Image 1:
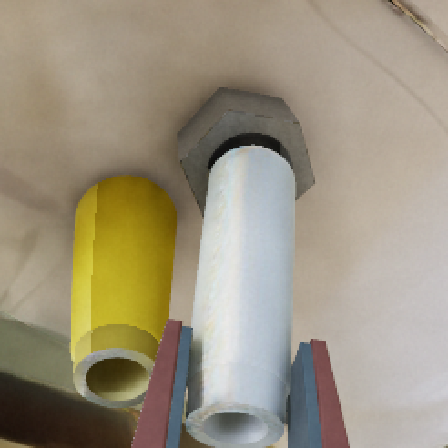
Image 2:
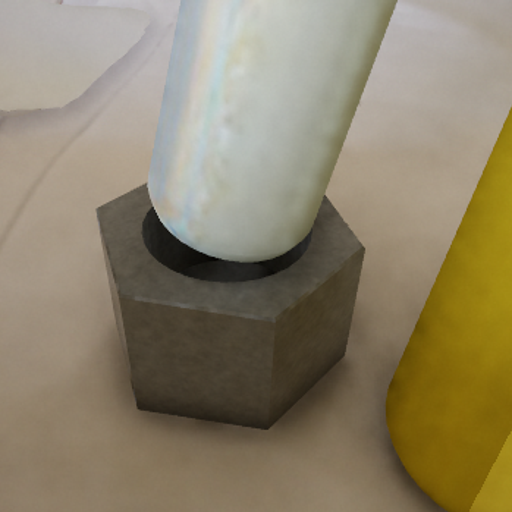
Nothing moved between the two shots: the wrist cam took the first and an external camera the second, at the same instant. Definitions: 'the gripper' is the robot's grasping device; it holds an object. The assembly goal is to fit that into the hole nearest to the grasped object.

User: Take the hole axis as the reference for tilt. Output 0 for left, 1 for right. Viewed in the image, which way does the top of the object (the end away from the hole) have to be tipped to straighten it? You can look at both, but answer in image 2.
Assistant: 0
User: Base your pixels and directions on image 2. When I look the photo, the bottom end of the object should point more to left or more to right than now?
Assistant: right
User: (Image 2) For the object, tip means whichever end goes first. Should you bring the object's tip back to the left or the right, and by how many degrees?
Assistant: The right, 12°
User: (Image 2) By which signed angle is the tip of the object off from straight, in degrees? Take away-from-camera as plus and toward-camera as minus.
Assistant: +6°
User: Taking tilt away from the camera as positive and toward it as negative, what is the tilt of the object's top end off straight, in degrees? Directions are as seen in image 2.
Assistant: -6°
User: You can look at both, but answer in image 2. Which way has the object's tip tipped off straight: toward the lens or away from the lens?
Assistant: Away from the lens, by 6°.
